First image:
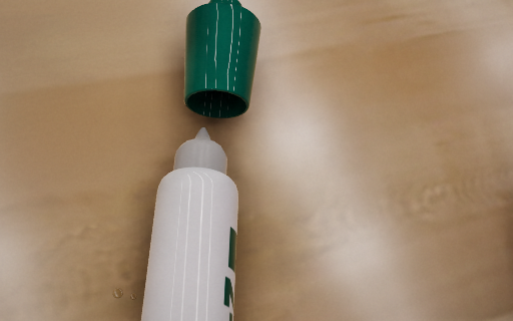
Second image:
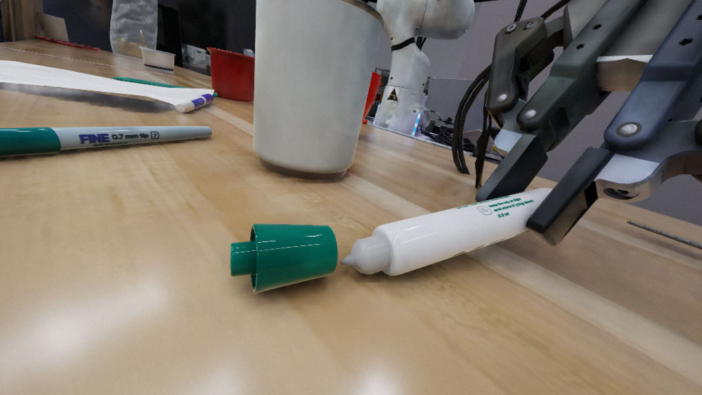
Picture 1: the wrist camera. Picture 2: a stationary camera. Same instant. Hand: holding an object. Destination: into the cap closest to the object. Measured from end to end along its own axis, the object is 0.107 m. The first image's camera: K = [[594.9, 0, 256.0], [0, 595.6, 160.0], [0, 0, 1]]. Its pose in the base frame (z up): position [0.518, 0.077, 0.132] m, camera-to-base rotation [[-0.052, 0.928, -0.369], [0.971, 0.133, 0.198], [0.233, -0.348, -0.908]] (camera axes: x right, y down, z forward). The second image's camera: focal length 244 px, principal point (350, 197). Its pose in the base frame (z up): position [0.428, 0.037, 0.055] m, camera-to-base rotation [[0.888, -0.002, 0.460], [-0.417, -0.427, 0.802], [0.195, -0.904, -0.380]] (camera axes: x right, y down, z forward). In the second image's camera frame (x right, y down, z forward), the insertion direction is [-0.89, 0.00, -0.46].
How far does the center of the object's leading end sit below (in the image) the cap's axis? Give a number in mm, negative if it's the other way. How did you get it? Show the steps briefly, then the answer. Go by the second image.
Leading end at (341, 262), cap at (328, 249)
Gap along the axis ≈ 4.5 mm
Pushed straight in, it lands at (328, 264)
Its miss has a component of 15.0 px toward the bottom of the picture
Scale that way ≈ 3.3 px/mm
Offset = 15.0 / 3.3 = 4.5 mm
=> +4.5
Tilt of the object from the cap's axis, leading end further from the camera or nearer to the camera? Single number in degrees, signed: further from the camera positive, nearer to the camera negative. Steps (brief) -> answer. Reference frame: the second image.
Leading end at (341, 262)
50 mm back along its center line: (458, 230)
If it were straight, that would be at (450, 247)
The difference has a component of 12.5 px nearer to the camera
At about 2.01 px/mm, that's 12.5 / 2.01 = 6.2 mm
Its rear end leans asin(6.2 / 50) = 7° that way, so its leading end points further from the camera
=> +7
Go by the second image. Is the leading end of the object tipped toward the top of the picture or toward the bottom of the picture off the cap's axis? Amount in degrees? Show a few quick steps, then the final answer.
Leading end at (341, 262)
50 mm back along its center line: (458, 230)
If it were straight, that would be at (450, 247)
The difference has a component of 16.6 px toward the top of the picture
At about 2.54 px/mm, that's 16.6 / 2.54 = 6.5 mm
Its rear end leans asin(6.5 / 50) = 7° that way, so its leading end points toward the bottom of the picture
=> 7° down
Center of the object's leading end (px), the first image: (203, 128)
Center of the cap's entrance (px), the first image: (216, 104)
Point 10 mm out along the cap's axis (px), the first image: (213, 144)
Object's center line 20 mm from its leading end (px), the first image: (197, 205)
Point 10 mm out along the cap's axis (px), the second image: (356, 246)
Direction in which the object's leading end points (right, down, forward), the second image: [-0.91, 0.16, -0.38]
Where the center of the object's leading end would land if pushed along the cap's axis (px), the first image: (205, 111)
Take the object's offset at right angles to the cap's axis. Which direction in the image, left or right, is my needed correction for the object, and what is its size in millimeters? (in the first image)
Right, 2.6 mm
